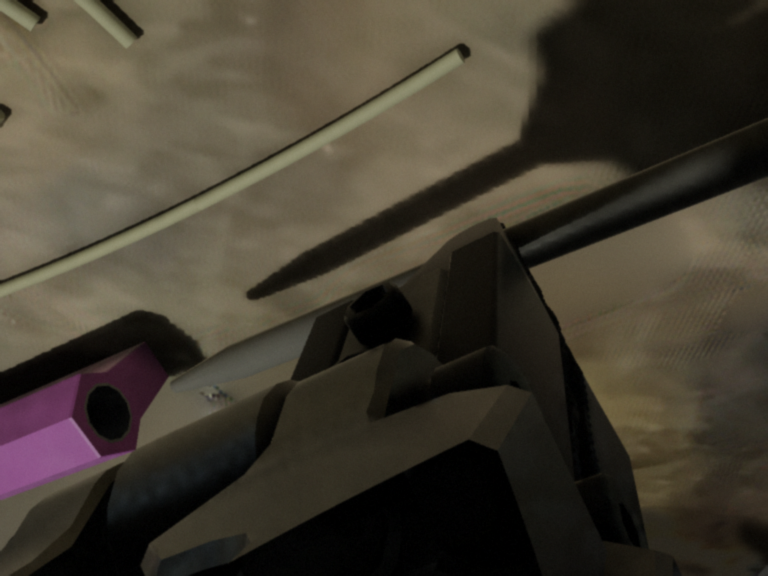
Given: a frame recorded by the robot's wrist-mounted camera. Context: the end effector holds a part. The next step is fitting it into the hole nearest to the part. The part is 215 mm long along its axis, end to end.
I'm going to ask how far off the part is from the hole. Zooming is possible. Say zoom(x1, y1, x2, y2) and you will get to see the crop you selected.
zoom(0, 200, 350, 550)
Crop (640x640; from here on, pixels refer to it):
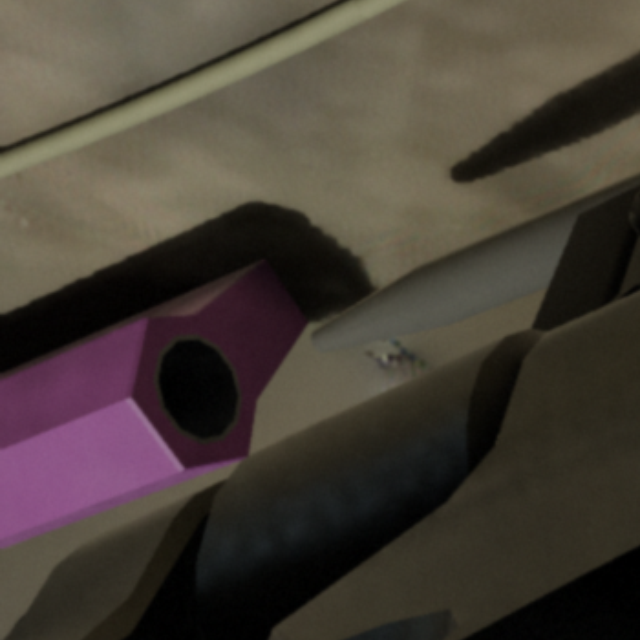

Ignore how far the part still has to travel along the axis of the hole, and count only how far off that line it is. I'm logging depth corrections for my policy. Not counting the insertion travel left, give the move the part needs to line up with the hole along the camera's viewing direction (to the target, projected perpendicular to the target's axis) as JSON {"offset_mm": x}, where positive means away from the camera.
{"offset_mm": 3}

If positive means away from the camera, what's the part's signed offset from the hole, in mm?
-3 mm
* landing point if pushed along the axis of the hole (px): (178, 397)
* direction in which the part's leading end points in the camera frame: [-0.80, 0.33, 0.49]
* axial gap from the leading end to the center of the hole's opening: 18 mm
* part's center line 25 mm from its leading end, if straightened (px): (540, 252)
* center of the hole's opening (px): (199, 388)
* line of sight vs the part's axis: 44°

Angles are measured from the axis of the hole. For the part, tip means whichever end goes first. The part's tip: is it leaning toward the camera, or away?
away

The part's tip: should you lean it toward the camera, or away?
toward
